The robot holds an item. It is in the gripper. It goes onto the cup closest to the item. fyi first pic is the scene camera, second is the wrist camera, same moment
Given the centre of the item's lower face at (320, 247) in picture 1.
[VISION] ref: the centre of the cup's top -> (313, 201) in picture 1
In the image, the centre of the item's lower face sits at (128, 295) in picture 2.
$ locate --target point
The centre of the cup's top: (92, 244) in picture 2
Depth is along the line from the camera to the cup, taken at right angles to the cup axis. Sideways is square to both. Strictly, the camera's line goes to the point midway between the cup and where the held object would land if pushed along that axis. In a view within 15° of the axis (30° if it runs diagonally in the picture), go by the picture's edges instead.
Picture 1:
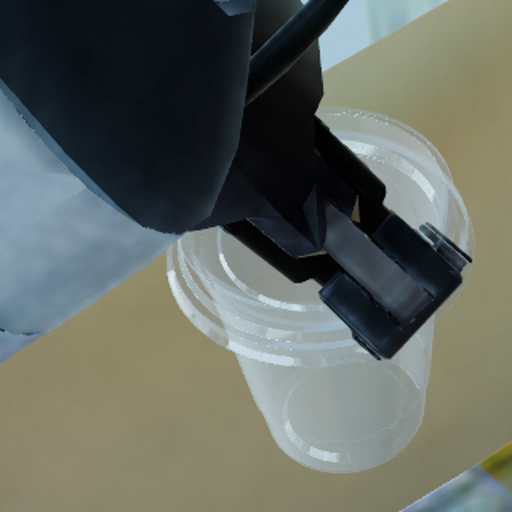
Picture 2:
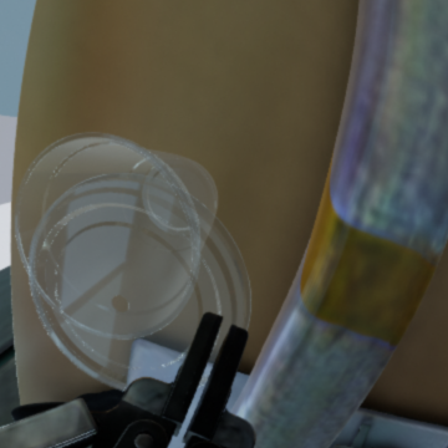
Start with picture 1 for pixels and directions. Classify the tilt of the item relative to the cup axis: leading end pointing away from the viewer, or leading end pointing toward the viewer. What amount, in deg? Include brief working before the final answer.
If it were straight, the item would be seen about 44° from end-on
It's seen about 43° from end-on
Its rear end leans 44 - 43 = 1° toward the viewer, so its leading end points away from the viewer
Final answer: away, 1°
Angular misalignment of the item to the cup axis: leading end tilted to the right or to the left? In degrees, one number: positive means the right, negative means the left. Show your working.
Leading end at (320, 247)
10 mm back along its center line: (317, 225)
If it were straight, that would be at (316, 224)
The difference has a component of 1.0 px to the right
At about 3.27 px/mm, that's 1.0 / 3.27 = 0.3 mm
Its rear end leans asin(0.3 / 10) = 2° that way, so its leading end points to the left
Final answer: -2
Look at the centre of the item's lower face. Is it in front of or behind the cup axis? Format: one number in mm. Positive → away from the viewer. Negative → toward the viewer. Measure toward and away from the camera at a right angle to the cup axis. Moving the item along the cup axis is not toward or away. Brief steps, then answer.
Picture 1: leading end at (320, 247), cup at (313, 201)
Picture 2: leading end at (128, 295), cup at (92, 244)
Let g be the gap along the axis, d the offset away from picture 1's camera, and s the offset to the right in picture 1
s ≈ -0.2 mm
In picture 1 it looks -14.4 mm out along the axis: 0.71 g + 0.7 d = -14.4
In picture 2 it looks 24.5 mm across the axis (down is positive): -0.95 d - 0.3 s = 24.5
Solving: g = 5.1 mm, d = -25.7 mm
Final answer: -25.7
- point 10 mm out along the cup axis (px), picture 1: (310, 179)
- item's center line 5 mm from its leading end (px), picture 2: (123, 300)
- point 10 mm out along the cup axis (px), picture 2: (78, 251)
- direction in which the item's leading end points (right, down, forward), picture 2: [0.36, -0.33, 0.87]
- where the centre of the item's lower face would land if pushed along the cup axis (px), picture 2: (134, 290)
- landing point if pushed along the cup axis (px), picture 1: (322, 258)
